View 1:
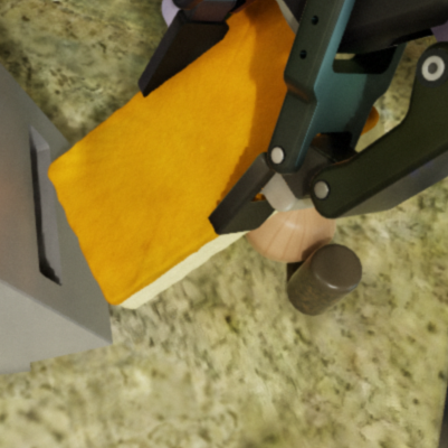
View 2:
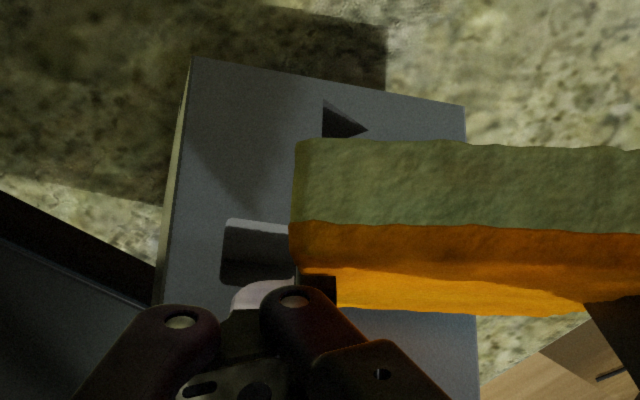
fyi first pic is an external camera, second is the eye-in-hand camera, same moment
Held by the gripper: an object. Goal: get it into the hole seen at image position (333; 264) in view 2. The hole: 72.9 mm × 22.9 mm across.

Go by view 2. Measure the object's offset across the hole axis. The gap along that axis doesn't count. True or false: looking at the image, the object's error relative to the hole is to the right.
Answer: True
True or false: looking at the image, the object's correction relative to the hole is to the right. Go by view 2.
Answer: False
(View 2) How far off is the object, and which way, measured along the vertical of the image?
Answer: 9.7 mm toward the bottom
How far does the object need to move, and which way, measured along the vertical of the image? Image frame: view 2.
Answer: 9.7 mm toward the top
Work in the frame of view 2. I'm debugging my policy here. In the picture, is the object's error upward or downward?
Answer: Downward
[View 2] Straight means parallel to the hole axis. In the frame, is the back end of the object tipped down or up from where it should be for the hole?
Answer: down
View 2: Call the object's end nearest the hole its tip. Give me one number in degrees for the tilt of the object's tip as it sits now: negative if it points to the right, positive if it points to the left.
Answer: -17°
